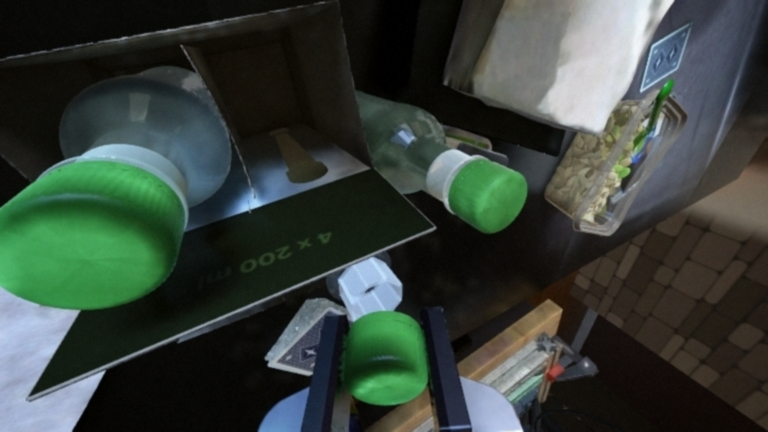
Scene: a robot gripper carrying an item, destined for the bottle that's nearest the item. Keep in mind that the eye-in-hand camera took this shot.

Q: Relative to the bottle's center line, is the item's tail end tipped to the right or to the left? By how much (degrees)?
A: Left, 25°
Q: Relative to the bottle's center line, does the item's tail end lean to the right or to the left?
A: Left
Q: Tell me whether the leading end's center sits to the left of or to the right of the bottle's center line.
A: Left
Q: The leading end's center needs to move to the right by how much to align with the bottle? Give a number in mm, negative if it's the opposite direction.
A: 4
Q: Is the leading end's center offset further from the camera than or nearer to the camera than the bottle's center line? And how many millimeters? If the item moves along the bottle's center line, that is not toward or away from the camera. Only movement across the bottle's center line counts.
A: Further, 10 mm
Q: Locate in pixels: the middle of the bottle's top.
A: [378, 302]
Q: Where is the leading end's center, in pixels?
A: [385, 335]
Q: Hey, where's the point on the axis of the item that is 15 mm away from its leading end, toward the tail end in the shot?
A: [386, 379]
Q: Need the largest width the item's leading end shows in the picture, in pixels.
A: 74 px
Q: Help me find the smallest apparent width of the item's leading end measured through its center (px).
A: 47 px
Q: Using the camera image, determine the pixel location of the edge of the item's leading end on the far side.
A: [395, 356]
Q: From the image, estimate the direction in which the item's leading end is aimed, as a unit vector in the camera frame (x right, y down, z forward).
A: [-0.01, -0.51, 0.86]
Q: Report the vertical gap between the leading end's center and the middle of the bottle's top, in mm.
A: 6 mm
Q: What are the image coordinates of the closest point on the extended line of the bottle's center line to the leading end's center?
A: [385, 314]
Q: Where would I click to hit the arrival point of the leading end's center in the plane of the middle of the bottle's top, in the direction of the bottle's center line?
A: [378, 323]
